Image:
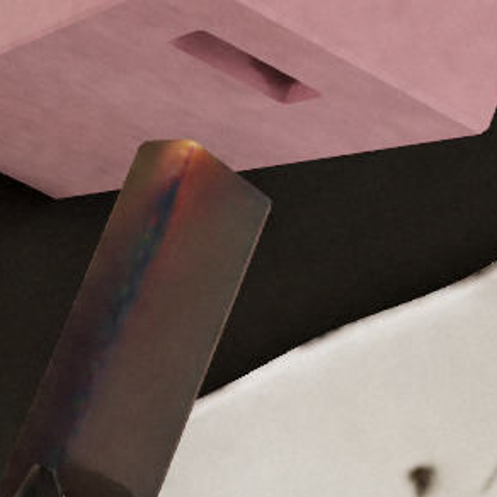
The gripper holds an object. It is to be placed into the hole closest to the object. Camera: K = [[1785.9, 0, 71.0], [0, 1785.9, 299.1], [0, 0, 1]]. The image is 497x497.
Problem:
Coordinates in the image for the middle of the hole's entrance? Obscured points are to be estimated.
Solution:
(245, 68)
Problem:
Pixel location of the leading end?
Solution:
(208, 168)
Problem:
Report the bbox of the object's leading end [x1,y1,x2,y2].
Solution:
[138, 134, 278, 200]
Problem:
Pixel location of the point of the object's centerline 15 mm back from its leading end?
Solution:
(137, 345)
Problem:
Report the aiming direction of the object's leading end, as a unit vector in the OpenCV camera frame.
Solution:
[0.37, -0.90, 0.25]
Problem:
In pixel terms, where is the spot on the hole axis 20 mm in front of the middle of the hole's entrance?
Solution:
(145, 311)
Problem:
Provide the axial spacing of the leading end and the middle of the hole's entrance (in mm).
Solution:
7.5
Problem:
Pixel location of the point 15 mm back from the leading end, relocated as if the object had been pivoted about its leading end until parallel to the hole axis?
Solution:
(134, 348)
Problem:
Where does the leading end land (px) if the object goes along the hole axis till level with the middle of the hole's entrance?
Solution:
(244, 81)
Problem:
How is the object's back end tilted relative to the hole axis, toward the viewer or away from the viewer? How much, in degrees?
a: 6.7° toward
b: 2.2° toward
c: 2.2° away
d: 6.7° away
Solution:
a
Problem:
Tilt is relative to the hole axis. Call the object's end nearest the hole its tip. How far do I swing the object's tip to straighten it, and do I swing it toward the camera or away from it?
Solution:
6.7°, toward the camera
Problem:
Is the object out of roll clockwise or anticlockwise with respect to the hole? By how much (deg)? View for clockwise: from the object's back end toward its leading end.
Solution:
18.1° clockwise
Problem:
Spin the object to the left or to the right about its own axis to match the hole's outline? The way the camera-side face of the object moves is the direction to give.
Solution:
Left
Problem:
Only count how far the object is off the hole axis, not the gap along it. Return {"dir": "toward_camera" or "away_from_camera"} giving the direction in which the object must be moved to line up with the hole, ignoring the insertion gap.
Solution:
{"dir": "toward_camera"}
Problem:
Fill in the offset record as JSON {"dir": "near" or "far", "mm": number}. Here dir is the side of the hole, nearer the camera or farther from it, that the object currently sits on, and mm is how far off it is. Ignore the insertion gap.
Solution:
{"dir": "far", "mm": 3.2}
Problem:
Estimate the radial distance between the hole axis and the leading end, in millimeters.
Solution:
3.2
